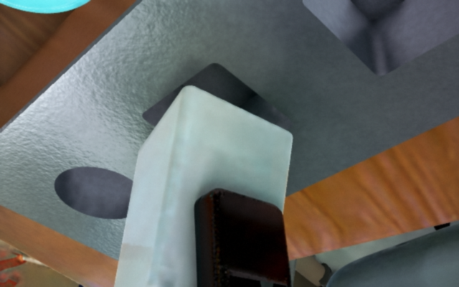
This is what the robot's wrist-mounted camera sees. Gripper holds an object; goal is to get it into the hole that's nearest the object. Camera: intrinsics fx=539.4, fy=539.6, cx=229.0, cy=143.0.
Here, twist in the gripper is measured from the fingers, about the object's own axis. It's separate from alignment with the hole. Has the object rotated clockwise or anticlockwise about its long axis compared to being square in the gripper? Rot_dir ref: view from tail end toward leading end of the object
Anticlockwise

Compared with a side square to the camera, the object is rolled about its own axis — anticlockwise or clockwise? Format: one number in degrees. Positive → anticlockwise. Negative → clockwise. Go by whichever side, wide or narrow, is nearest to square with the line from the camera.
-22

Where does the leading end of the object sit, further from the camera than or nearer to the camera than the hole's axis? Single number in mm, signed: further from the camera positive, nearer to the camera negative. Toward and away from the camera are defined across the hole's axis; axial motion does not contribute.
-10.5

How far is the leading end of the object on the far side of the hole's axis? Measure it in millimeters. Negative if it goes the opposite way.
-10.5

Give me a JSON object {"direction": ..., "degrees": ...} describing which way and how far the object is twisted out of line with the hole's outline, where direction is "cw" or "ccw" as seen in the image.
{"direction": "ccw", "degrees": 15}

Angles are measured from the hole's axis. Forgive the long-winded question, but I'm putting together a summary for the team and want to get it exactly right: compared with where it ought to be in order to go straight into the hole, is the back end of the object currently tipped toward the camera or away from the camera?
Toward

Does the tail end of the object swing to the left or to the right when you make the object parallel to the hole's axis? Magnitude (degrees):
Right, 1 deg
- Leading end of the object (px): (213, 142)
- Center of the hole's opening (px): (217, 120)
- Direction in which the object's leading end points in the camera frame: [0.10, -0.74, 0.66]
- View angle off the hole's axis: 48 deg
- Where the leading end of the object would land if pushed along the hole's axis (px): (219, 98)
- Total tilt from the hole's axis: 2 deg
